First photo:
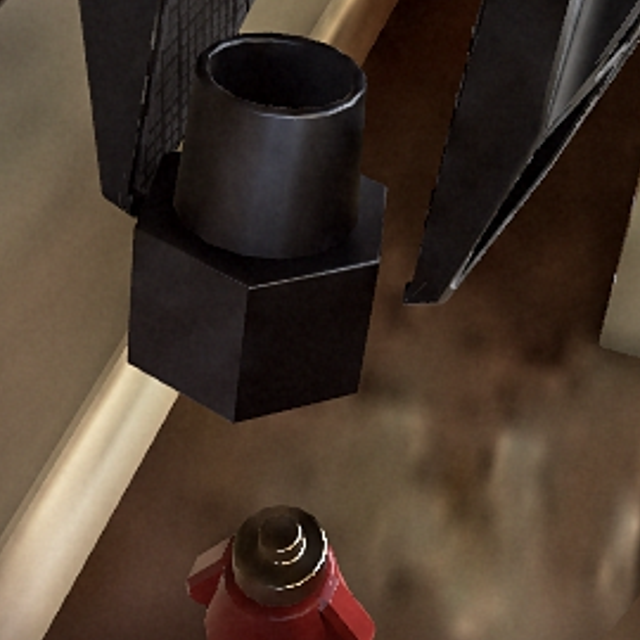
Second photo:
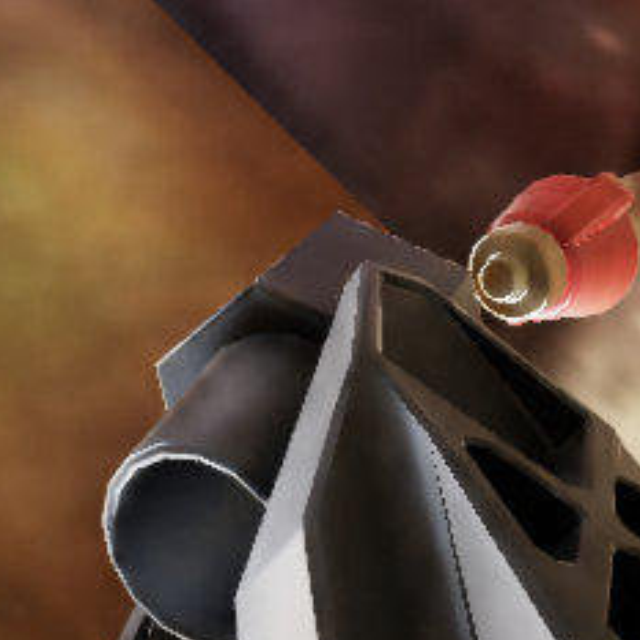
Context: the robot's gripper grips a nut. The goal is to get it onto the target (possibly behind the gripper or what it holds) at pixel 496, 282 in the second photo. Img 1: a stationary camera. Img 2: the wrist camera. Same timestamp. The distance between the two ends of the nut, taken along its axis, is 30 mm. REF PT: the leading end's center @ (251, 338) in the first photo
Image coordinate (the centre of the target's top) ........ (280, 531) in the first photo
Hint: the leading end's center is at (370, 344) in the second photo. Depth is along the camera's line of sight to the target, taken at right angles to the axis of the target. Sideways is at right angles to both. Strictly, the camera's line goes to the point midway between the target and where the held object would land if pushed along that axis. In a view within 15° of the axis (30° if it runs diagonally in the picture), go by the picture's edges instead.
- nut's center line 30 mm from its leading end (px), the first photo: (282, 69)
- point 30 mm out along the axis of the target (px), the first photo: (281, 372)
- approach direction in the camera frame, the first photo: [-0.10, 0.70, 0.71]
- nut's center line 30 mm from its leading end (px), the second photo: (198, 551)
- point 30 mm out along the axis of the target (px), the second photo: (349, 355)
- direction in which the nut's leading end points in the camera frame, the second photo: [0.37, -0.19, 0.91]
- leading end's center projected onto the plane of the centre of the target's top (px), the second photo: (524, 267)
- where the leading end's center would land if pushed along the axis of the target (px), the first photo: (255, 510)
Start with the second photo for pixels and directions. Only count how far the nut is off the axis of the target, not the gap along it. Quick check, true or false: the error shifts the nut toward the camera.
True
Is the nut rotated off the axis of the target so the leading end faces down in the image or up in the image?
up
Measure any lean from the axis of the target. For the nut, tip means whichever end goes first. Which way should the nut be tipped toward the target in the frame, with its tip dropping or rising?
dropping
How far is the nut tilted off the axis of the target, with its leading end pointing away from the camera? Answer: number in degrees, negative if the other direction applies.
5
